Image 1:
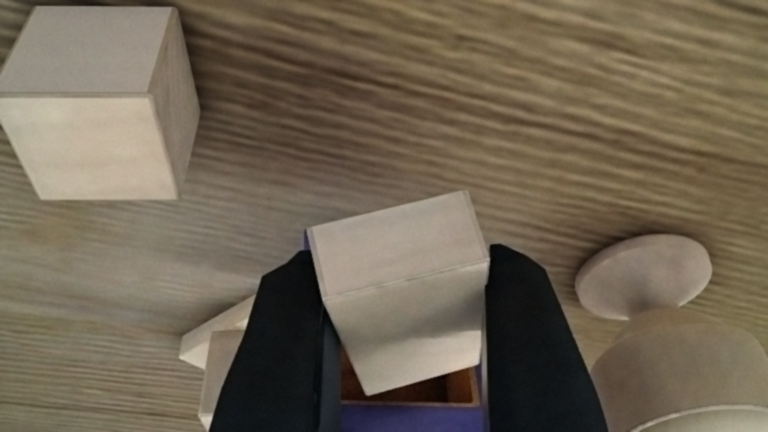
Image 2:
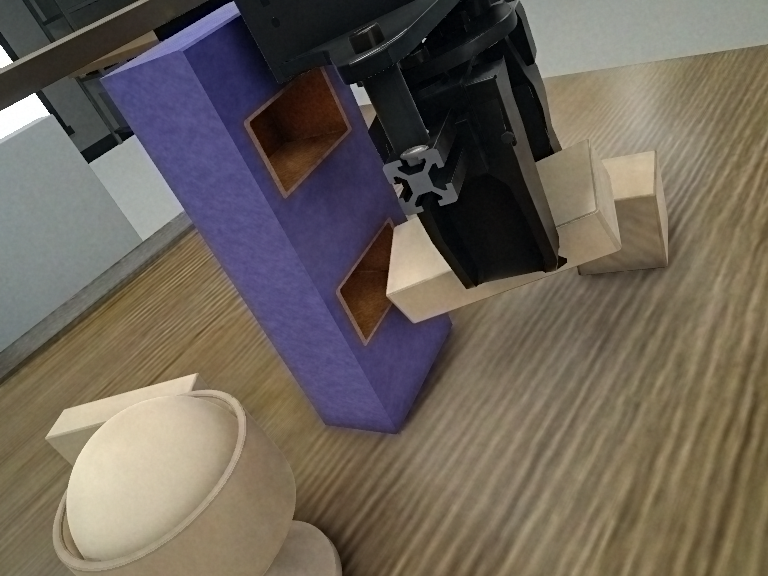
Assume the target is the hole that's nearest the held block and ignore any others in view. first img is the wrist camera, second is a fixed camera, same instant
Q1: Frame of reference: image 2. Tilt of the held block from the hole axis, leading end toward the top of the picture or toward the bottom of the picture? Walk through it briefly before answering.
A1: Leading end at (402,274)
50 mm back along its center line: (564,208)
If it were straight, that would be at (573,267)
The difference has a component of 60.4 px toward the top of the picture
At about 3.99 px/mm, that's 60.4 / 3.99 = 15.1 mm
Its back end leans asin(15.1 / 50) = 18° that way, so its leading end points toward the bottom of the picture
=> down

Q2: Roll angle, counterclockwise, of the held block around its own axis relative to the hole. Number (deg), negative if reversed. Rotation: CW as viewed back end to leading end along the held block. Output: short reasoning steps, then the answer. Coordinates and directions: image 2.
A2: Across its leading end, its midline runs from (388,259) to (416,288)
Matched to the hole, that would run from (389,256) to (415,292)
So it's rolled about 12° counterclockwise
=> 12

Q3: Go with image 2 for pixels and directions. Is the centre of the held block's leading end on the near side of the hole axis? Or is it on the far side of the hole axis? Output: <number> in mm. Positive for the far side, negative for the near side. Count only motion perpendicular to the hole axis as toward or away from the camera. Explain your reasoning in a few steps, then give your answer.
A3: Image 2: leading end at (402,274), hole at (378,279)
Image 1: leading end at (414,353), hole at (403,365)
Let g be the gap along the axis, d the offset away from image 2's camera, and s the offset downward in image 2
s ≈ -1.2 mm
In image 2 it looks 7.2 mm out along the axis: 0.82 g + 0.57 d = 7.2
In image 1 it looks 1.6 mm across the axis (right is positive): -0.94 d + 0.33 s = 1.6
Solving: g = 10.3 mm, d = -2.1 mm
=> -2.1

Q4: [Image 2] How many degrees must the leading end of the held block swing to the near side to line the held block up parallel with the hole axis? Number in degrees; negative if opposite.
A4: -3

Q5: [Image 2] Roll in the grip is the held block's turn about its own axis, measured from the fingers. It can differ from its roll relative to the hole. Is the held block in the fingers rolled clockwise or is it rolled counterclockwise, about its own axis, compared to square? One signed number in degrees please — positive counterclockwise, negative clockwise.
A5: 14
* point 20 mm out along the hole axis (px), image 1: (416,323)
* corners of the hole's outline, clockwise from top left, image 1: (337,329), (464,334), (473,403), (336,400)
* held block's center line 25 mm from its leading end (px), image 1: (408,317)
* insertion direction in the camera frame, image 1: [-0.13, 0.65, 0.74]
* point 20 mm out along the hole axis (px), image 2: (435,277)
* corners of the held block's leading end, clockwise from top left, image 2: (393,225), (419,254), (412,325), (383,296)
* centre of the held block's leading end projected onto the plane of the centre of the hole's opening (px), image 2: (374,275)
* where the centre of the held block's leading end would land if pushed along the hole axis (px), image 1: (407,373)
